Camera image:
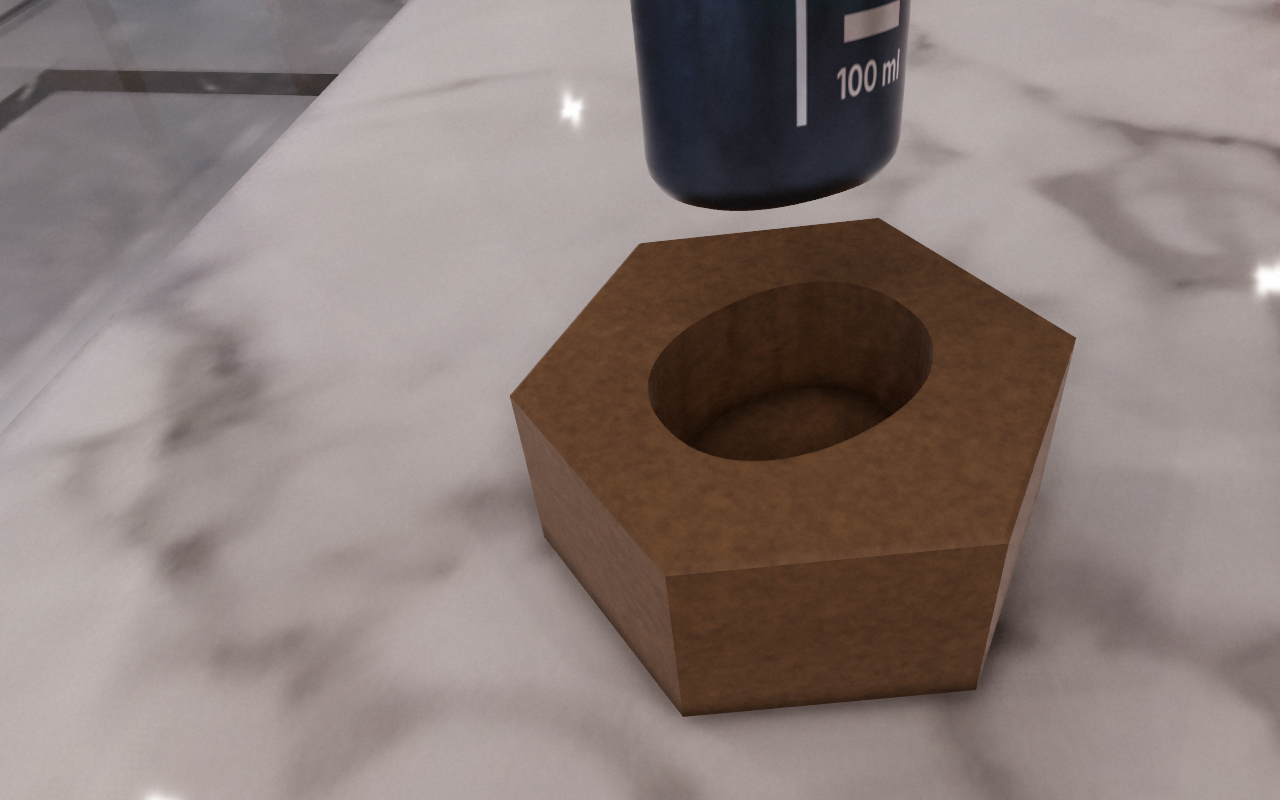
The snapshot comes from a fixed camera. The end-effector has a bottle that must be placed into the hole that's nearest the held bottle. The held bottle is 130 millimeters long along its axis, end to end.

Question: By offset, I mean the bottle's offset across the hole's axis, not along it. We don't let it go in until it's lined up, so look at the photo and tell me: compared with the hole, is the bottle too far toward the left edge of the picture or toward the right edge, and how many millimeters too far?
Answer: Toward the left edge, 2.5 mm
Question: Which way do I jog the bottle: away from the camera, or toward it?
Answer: toward
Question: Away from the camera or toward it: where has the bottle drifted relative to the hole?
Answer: Away from it
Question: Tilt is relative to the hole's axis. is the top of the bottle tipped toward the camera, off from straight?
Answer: no
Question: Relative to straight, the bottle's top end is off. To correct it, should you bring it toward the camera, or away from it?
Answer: toward
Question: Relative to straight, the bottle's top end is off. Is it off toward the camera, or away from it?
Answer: away
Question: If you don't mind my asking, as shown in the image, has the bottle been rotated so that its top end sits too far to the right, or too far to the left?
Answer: Its top end sits 2° too far to the right.
